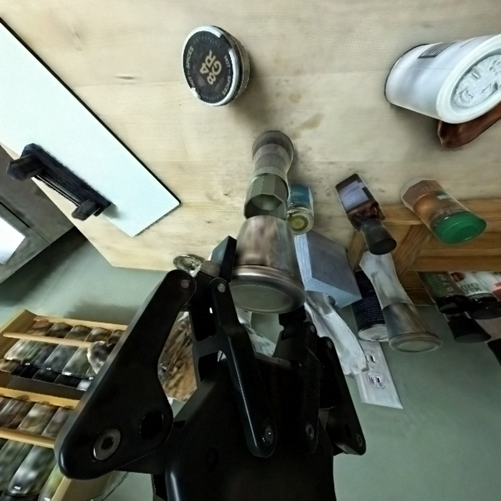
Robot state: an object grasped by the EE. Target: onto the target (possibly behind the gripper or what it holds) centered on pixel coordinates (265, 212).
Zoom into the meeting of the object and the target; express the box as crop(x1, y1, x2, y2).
crop(220, 160, 420, 360)
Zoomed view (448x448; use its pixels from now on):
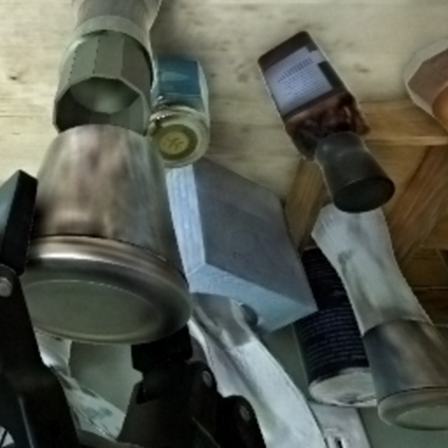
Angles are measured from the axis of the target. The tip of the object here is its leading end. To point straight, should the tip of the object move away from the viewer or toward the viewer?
away
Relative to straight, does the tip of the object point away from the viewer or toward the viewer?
toward
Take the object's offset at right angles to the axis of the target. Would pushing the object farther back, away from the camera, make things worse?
Yes
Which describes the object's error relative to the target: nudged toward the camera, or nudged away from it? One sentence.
It's nudged away from the camera.
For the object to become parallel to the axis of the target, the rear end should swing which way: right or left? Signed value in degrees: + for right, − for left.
+1
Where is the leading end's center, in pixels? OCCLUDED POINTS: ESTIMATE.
[103, 168]
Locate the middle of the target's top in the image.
[100, 119]
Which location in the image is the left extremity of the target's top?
[51, 114]
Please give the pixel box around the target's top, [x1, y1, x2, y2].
[52, 74, 150, 157]
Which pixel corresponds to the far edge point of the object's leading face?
[98, 204]
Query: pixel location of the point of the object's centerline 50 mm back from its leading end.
[89, 281]
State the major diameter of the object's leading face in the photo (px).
122 px
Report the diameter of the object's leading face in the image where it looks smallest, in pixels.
81 px
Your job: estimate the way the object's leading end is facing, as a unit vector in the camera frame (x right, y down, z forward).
[0.14, -0.79, 0.59]
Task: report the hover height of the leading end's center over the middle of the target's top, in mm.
24.3 mm
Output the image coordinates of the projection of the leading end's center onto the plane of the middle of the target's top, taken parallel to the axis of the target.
[106, 133]
